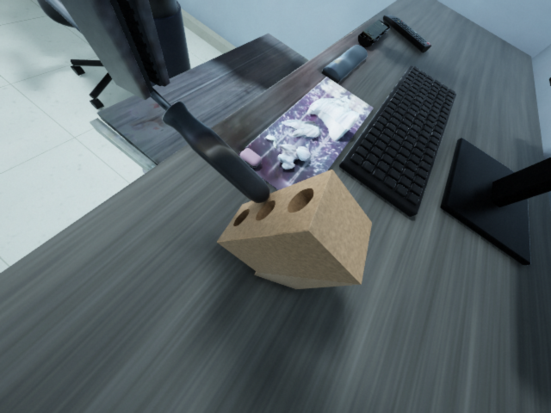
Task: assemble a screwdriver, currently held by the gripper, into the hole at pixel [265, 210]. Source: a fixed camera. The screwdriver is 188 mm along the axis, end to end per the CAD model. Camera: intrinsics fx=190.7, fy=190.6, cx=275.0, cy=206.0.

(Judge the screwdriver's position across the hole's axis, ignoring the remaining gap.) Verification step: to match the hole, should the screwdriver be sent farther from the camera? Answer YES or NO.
NO

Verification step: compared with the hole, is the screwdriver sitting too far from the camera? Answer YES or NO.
YES

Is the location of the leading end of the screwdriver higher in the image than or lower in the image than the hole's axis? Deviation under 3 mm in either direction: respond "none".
higher

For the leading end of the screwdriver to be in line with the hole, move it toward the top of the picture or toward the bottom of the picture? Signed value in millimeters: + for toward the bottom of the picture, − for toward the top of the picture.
6.9
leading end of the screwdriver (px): [266, 199]
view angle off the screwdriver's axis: 70°
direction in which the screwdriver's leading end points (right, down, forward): [0.67, 0.62, 0.41]

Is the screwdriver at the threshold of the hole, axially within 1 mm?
yes
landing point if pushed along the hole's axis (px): [266, 199]
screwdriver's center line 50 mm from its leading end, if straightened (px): [219, 153]
